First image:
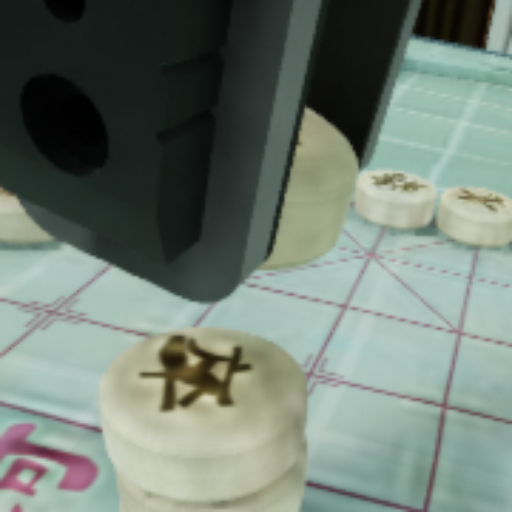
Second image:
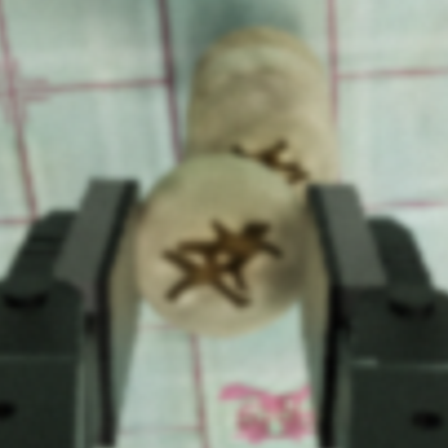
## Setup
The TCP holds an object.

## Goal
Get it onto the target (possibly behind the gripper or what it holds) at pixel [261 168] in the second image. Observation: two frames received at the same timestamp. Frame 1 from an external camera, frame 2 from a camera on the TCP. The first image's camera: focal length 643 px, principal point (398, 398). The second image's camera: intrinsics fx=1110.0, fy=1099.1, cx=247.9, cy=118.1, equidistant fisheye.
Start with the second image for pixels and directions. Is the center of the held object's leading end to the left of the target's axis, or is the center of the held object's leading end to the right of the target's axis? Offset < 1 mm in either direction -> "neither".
Left

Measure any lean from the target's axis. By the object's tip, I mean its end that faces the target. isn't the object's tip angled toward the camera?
no

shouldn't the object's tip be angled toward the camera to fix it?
yes

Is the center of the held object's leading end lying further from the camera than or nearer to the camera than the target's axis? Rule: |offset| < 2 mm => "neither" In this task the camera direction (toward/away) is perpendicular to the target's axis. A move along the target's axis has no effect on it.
neither
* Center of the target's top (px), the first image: (206, 377)
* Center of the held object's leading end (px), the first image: (229, 209)
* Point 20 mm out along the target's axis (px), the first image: (199, 225)
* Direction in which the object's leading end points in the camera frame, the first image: [-0.32, 0.70, 0.64]
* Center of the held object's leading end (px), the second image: (221, 233)
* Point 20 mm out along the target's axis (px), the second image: (262, 237)
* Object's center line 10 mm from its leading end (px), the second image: (220, 261)
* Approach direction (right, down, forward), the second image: [0.01, -0.46, 0.89]
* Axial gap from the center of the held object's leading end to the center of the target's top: 19.7 mm
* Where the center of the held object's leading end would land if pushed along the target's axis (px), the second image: (225, 165)
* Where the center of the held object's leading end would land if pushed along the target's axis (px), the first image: (231, 354)
